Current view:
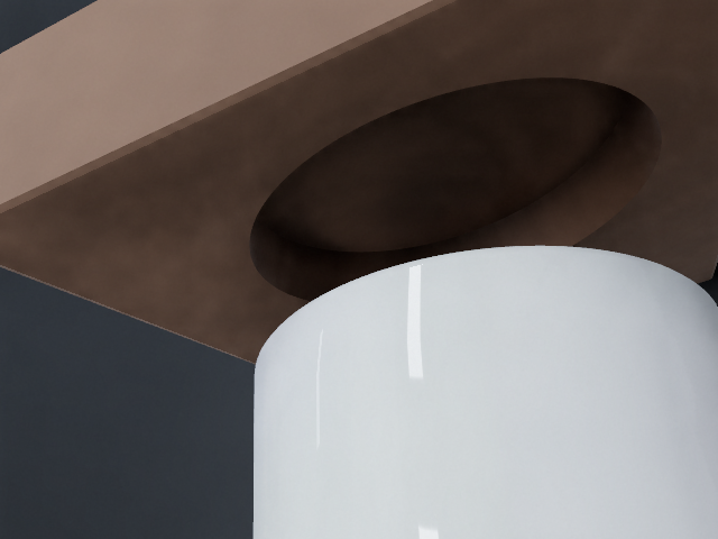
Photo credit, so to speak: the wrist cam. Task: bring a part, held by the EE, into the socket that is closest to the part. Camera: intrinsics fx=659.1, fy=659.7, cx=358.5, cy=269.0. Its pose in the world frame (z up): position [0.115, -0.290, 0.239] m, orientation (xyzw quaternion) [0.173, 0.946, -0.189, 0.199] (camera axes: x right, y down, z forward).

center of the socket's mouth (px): (453, 221)
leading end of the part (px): (479, 373)
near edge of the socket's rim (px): (420, 101)
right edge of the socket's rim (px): (659, 156)
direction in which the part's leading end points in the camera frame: [-0.04, -0.83, 0.56]
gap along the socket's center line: 0.033 m
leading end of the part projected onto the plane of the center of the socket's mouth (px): (435, 225)

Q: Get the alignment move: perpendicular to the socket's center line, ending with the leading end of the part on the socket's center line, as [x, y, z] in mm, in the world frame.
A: [-3.7, 0.2, -1.4]

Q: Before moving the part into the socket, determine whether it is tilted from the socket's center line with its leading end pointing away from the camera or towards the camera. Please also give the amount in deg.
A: 11° away

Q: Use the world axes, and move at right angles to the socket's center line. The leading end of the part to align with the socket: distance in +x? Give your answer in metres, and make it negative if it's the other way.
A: -0.004

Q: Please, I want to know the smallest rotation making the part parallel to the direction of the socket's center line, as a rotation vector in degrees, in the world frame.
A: [-13, 1, 5]

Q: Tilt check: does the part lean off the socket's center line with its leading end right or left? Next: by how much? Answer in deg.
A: 7° right

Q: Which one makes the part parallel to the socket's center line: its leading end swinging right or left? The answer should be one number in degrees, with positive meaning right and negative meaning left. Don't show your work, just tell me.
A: -7
